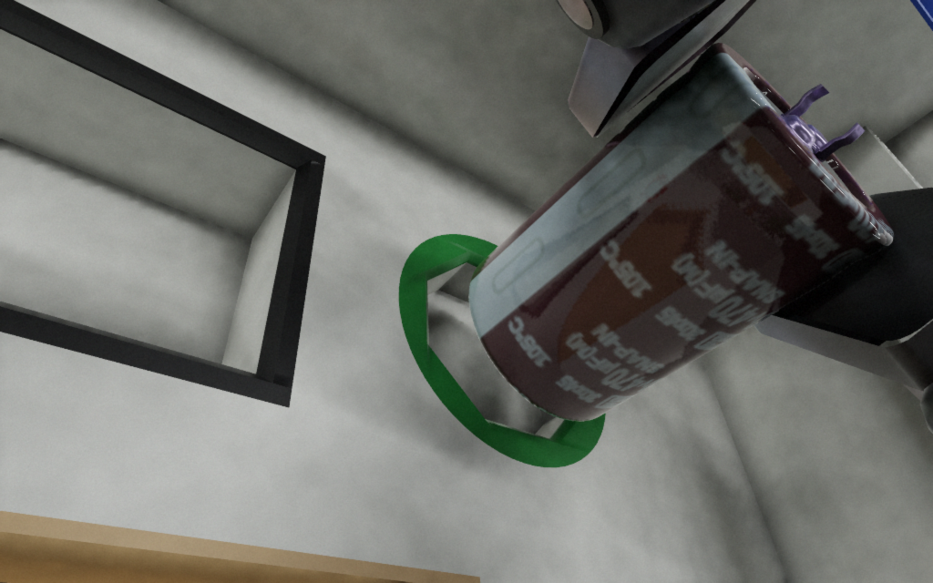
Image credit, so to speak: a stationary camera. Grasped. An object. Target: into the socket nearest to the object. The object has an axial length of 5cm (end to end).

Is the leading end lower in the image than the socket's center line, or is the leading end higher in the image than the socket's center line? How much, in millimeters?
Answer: lower, 2.6 mm
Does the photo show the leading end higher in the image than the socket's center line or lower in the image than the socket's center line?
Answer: lower
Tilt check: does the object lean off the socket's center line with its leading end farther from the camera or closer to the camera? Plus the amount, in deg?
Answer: closer, 1 deg
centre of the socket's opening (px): (511, 339)
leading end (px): (539, 337)
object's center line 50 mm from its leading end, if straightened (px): (839, 111)
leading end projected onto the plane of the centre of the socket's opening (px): (519, 352)
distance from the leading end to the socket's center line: 2.6 mm
